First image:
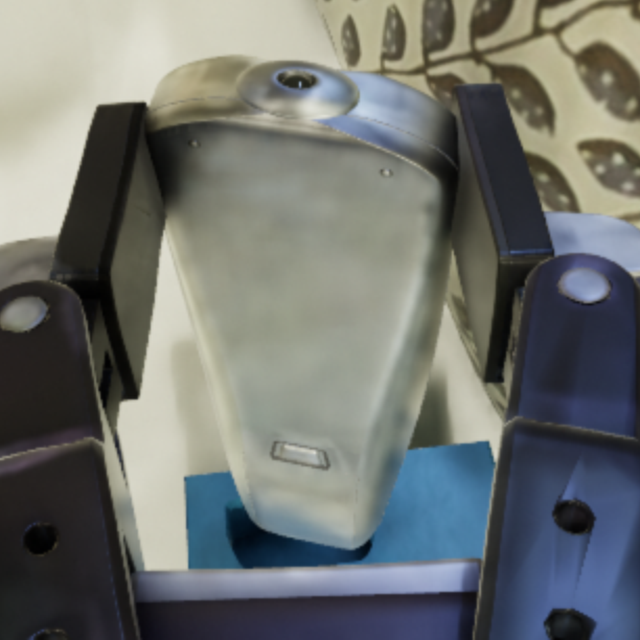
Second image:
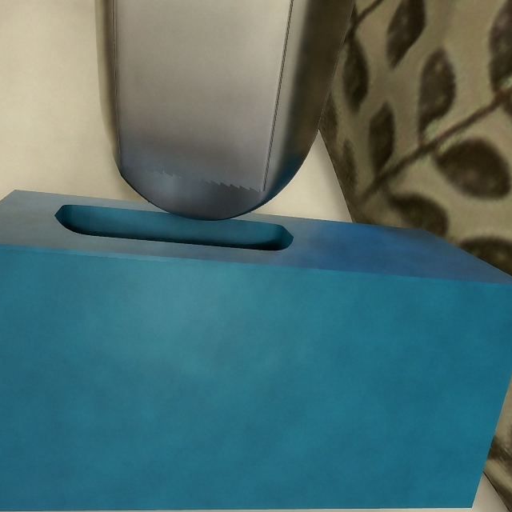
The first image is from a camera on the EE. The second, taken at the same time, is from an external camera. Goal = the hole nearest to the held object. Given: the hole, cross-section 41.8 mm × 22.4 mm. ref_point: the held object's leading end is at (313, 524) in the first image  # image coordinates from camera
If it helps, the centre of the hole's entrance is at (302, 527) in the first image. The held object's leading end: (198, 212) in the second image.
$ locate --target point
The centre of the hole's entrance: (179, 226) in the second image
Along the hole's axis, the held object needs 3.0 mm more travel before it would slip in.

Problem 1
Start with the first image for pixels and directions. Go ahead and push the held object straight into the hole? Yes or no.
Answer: No. Swing the held object's back end 6 degrees farther from the camera, pivoting on its leading end. Twist it 20 degrees counterclockwise, as seen from its back end. Shift the held object 3 mm left. Then push it straight in.
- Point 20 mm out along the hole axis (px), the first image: (300, 494)
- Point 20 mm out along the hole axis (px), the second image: (189, 108)
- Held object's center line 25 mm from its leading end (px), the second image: (213, 58)
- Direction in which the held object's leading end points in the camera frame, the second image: [-0.13, 0.91, 0.40]
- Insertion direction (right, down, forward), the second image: [-0.13, 0.94, 0.31]
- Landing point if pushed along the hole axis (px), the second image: (196, 229)
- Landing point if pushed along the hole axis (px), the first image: (313, 529)
